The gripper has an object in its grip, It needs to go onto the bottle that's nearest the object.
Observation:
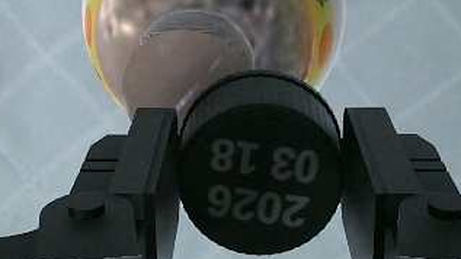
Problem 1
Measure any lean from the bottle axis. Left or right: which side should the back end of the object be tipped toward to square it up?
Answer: Left

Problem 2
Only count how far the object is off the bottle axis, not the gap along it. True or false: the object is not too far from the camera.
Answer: False

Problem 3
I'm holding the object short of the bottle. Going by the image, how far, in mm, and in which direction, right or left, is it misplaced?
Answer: 15.8 mm, right
